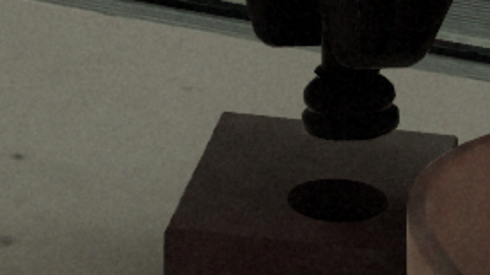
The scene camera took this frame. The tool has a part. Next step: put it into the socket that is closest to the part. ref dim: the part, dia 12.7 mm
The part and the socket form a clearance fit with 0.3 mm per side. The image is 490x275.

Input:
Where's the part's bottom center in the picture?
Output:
[351, 127]
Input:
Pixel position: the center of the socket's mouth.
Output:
[337, 200]
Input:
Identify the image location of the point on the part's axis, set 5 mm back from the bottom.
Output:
[349, 90]
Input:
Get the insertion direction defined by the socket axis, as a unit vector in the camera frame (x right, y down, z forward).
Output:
[-0.08, 0.87, 0.49]
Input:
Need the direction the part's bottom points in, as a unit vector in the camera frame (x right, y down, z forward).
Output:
[0.02, 0.91, 0.41]
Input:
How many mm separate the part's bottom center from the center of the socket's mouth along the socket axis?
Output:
9.9 mm
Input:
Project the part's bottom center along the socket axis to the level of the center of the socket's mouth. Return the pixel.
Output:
[348, 195]
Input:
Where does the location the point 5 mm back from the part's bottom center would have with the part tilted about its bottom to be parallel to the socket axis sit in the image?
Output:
[352, 92]
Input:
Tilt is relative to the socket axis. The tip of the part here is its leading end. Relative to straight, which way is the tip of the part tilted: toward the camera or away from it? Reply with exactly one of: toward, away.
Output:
toward
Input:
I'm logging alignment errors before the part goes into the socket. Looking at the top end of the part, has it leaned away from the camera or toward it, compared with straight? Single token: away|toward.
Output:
away
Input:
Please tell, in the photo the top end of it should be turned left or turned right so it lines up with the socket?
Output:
right
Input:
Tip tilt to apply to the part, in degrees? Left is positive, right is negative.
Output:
+6°
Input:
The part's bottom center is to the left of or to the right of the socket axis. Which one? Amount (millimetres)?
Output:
1.3 mm right
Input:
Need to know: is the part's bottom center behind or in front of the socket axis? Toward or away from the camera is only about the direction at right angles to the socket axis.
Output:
behind
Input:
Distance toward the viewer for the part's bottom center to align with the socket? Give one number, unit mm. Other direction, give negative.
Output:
1.5
